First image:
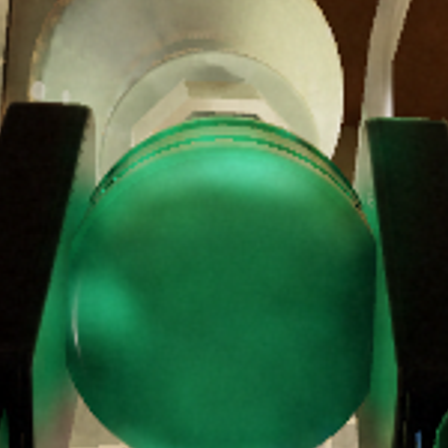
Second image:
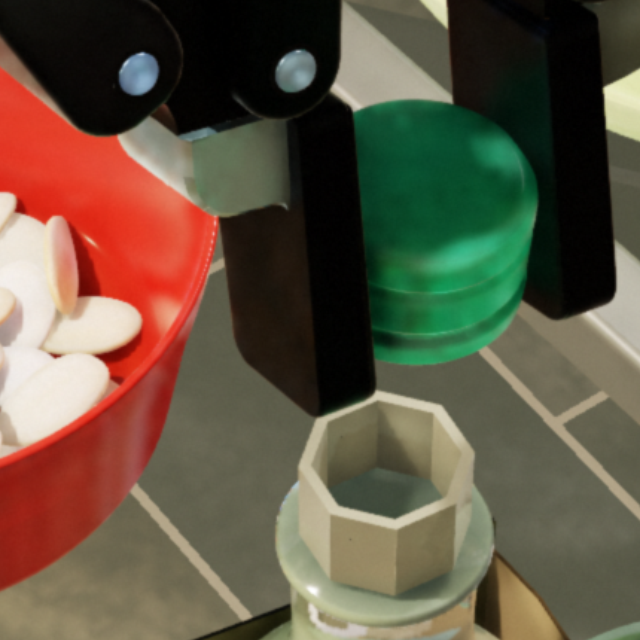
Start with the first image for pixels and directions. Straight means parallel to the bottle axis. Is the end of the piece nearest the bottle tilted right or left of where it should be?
right
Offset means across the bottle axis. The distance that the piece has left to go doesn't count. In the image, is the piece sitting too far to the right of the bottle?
No
